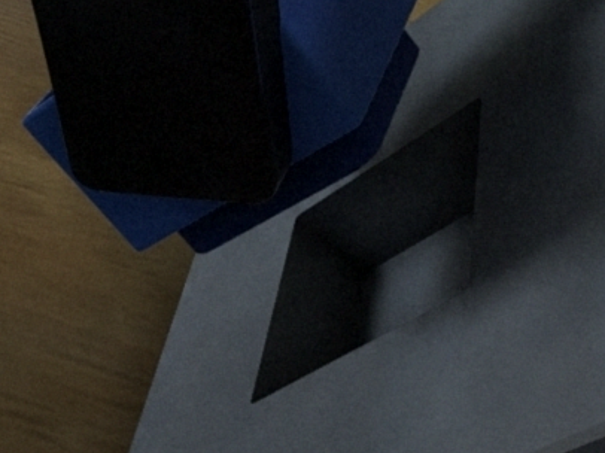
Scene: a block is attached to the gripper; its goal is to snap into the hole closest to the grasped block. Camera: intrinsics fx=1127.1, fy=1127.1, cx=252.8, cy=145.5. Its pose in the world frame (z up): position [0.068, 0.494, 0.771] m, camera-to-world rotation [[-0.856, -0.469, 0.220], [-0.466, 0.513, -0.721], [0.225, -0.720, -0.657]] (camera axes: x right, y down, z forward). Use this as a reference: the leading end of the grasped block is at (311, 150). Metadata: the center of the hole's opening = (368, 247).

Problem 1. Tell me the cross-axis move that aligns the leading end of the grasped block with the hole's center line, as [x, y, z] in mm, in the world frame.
[2.2, 1.0, -4.3]
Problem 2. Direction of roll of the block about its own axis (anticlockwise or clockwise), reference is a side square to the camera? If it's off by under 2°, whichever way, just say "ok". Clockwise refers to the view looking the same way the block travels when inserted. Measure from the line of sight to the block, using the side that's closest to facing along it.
Clockwise
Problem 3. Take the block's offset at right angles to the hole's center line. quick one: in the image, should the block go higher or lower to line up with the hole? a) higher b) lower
b
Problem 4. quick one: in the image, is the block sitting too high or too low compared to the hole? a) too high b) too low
a
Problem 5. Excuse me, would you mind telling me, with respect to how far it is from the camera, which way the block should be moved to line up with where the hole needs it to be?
Farther from the camera
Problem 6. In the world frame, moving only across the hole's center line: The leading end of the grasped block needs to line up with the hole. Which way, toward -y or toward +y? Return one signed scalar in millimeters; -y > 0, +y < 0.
-1.0
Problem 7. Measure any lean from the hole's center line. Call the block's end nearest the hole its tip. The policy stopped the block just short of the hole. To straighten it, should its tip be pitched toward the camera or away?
Its tip should be pitched away from the camera.
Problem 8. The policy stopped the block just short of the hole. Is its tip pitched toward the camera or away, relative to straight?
Its tip is pitched toward the camera.
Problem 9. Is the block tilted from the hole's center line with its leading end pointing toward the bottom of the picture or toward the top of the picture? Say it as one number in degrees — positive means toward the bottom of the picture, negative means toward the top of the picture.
+9
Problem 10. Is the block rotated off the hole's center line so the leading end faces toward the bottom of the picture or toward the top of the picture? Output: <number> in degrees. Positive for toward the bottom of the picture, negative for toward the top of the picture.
+9
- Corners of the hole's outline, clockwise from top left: (295, 216), (481, 95), (468, 289), (249, 405)
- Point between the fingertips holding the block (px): (245, 94)
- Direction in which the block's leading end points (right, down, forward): [0.63, 0.74, 0.23]
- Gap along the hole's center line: 14.6 mm
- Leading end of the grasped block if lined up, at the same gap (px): (281, 172)
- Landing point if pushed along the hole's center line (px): (399, 226)
